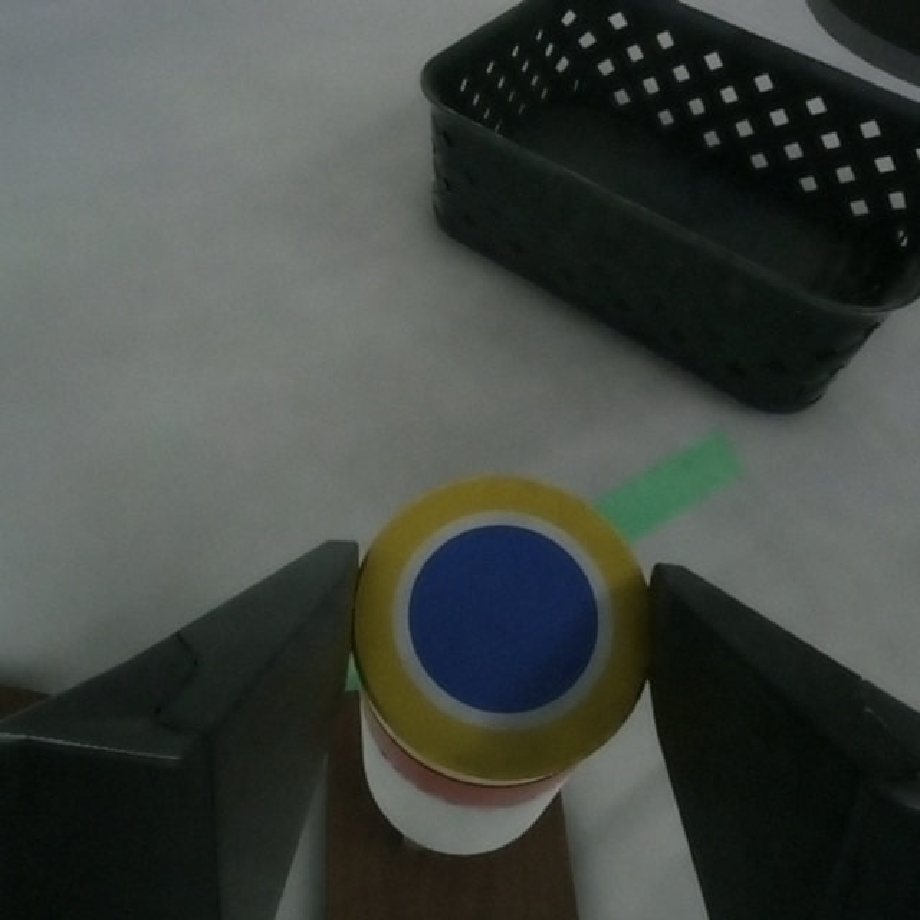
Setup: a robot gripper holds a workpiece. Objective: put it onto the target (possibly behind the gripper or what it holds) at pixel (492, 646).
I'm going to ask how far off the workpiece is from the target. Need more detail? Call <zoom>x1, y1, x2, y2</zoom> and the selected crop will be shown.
<zoom>270, 440, 700, 870</zoom>
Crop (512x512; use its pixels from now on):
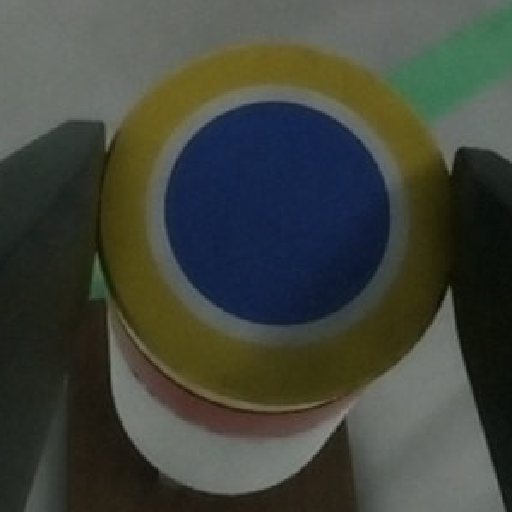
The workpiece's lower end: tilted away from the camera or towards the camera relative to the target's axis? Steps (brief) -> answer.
If it were straight, the workpiece would be seen about 24° from end-on
It's seen about 13° from end-on
Its upper end leans 24 - 13 = 11° towards the camera, so its lower end points away from the camera
Answer: Away
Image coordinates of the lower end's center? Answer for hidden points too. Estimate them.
x=267, y=233
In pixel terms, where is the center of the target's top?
x=264, y=245
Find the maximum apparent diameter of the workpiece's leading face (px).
335
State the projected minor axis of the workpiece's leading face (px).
325
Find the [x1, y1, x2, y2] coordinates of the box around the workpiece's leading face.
[102, 80, 431, 410]
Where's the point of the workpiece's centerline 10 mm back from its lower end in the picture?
x=275, y=214
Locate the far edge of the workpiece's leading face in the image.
x=312, y=87
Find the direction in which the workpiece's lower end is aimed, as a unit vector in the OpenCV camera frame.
[-0.05, 0.42, 0.91]
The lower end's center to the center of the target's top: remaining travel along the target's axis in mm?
5.0 mm
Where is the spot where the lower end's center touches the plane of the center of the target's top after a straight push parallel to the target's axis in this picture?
x=263, y=249
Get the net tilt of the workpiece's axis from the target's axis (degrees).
11
